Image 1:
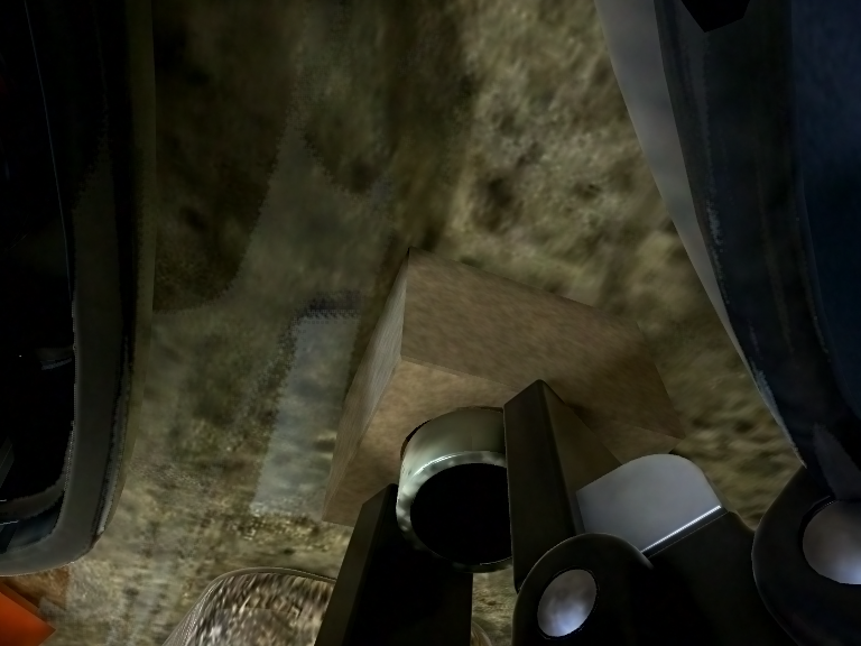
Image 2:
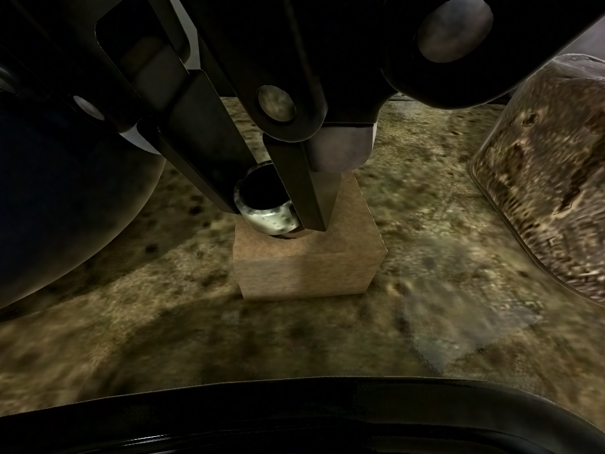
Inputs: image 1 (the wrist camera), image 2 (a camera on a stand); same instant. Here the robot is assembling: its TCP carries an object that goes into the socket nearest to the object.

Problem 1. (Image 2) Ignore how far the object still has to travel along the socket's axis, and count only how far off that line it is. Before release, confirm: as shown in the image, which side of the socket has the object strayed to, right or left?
Left
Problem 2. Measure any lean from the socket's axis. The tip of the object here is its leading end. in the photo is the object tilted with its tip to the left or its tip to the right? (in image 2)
right
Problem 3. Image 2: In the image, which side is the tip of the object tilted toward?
Right
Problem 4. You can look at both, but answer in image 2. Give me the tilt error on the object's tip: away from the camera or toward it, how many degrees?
Away from the camera, 7°
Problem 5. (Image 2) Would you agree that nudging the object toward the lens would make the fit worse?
Yes
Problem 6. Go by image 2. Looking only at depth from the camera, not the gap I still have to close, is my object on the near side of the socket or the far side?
It's on the near side.
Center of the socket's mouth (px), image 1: (470, 457)
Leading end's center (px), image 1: (473, 468)
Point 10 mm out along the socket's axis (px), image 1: (472, 509)
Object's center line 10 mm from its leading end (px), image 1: (476, 512)
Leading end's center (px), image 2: (278, 206)
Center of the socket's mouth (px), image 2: (287, 213)
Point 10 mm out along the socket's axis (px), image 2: (287, 191)
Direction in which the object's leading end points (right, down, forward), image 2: [0.19, 0.55, 0.82]
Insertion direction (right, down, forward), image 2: [-0.05, 0.67, 0.74]
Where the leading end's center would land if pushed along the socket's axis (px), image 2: (279, 215)
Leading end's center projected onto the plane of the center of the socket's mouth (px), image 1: (472, 445)
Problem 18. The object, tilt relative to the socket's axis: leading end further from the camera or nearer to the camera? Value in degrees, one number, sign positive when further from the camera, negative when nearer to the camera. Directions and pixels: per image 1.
16
